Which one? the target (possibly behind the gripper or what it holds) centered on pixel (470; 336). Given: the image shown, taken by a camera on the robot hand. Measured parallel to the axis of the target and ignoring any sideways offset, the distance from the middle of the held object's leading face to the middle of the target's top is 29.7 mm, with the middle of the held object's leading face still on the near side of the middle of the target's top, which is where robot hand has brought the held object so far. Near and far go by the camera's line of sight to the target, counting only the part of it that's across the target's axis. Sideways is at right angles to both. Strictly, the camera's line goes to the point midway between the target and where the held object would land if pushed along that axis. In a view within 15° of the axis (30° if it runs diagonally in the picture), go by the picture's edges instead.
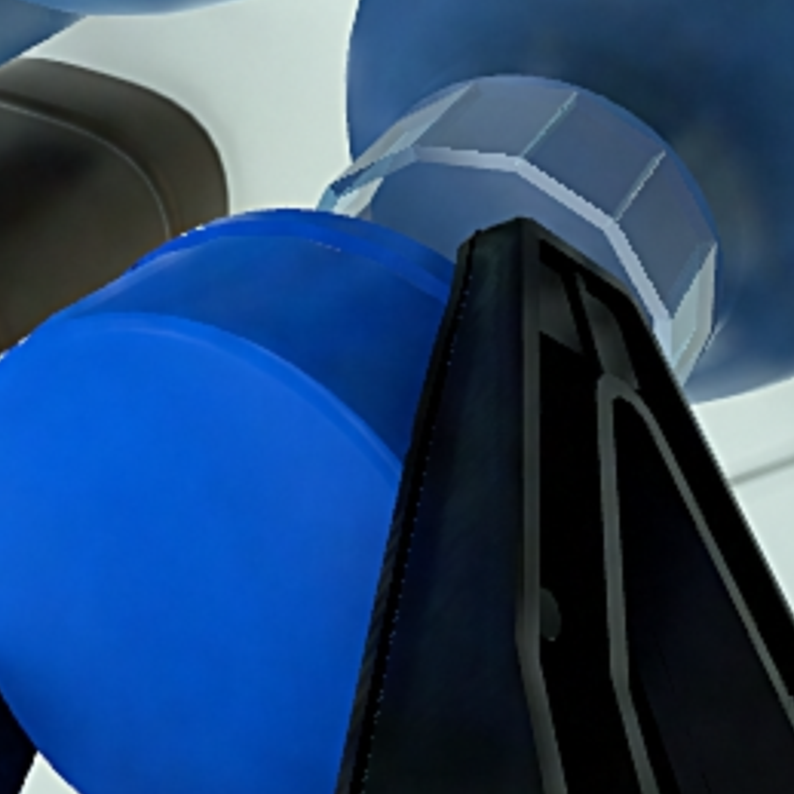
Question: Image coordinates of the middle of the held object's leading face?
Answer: (327, 496)
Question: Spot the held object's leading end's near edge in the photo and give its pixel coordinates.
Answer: (490, 290)
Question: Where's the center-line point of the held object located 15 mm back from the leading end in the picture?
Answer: (218, 591)
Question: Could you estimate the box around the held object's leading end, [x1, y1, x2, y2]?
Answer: [85, 210, 614, 756]
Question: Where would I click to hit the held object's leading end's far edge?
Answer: (195, 662)
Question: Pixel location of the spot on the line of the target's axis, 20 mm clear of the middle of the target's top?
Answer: (379, 456)
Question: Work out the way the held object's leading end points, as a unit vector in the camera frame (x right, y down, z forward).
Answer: [0.48, -0.34, 0.81]
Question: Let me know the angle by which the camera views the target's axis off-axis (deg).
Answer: 36°
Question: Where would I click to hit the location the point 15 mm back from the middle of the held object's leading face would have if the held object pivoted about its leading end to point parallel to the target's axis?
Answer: (229, 622)
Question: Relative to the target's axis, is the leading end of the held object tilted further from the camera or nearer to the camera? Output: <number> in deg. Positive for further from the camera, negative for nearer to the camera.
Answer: 6
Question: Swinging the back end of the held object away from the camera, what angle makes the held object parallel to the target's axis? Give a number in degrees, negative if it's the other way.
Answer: 6
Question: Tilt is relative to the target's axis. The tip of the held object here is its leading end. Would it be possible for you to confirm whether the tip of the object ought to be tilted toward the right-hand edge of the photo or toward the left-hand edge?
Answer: It ought to be tilted toward the left-hand edge.
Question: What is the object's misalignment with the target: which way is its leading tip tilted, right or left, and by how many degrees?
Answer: Right, 7 degrees
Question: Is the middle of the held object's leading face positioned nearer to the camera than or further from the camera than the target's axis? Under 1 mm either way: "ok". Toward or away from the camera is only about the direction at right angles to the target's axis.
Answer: nearer
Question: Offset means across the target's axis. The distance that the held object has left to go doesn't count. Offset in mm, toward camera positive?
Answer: 2.4 mm
